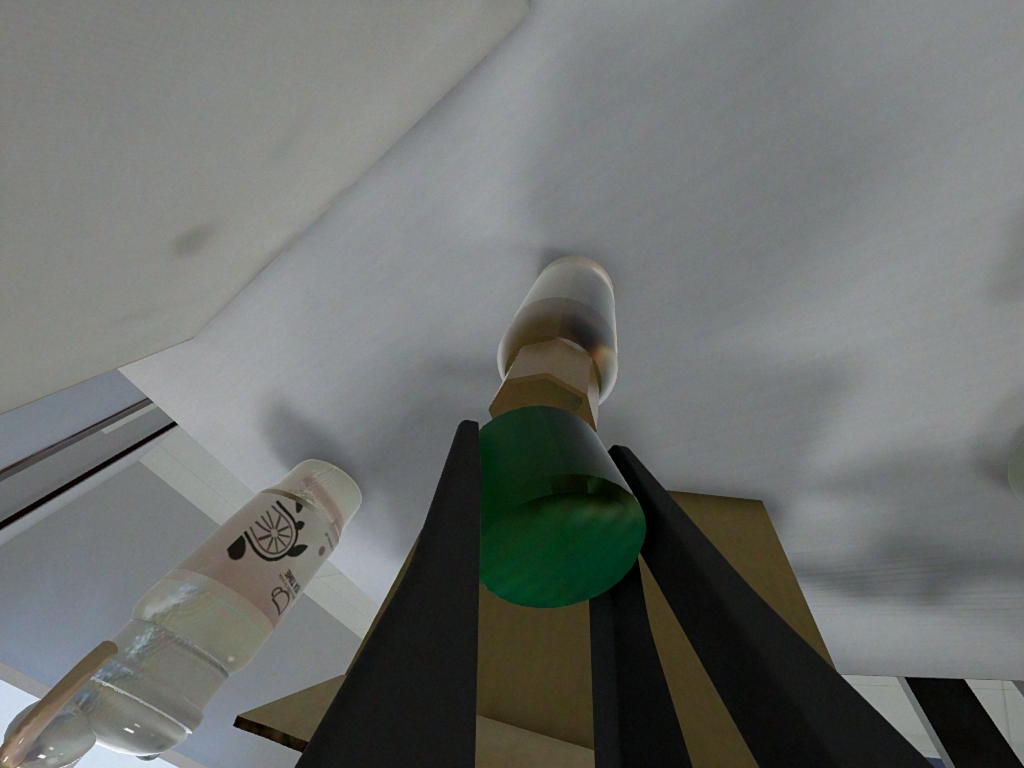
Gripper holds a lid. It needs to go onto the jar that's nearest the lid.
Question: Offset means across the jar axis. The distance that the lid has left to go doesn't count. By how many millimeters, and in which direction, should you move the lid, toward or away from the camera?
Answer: 4.4 mm toward the camera
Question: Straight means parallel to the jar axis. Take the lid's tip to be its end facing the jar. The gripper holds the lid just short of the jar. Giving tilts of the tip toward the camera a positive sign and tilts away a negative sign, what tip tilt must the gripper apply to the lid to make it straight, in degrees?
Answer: +10°
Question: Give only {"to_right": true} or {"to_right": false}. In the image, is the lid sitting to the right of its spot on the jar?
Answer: {"to_right": true}
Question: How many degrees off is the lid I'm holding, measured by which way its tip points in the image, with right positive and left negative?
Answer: -20°
